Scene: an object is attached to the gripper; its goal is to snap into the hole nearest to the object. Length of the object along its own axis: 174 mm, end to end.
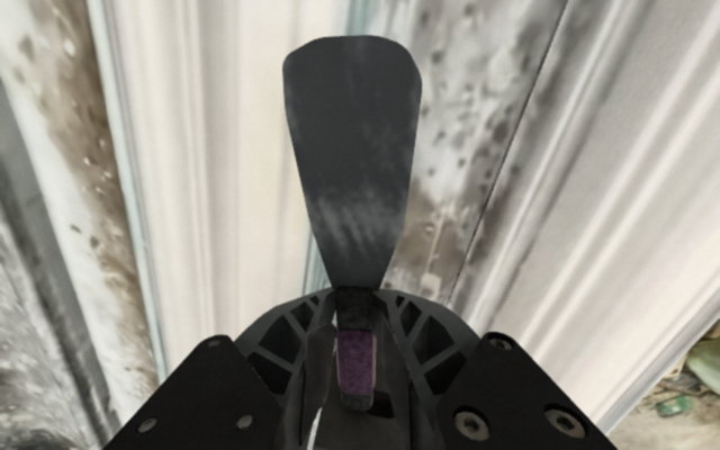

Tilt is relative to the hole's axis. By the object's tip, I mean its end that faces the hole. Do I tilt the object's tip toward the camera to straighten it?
Yes.
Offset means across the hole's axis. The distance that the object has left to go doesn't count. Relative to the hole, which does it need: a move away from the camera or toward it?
away
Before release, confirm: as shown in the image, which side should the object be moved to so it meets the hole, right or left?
Right
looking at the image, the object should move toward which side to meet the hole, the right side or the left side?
the right side
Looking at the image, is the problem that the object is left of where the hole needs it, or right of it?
It's left of it.
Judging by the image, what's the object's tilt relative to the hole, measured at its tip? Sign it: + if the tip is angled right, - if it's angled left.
9°
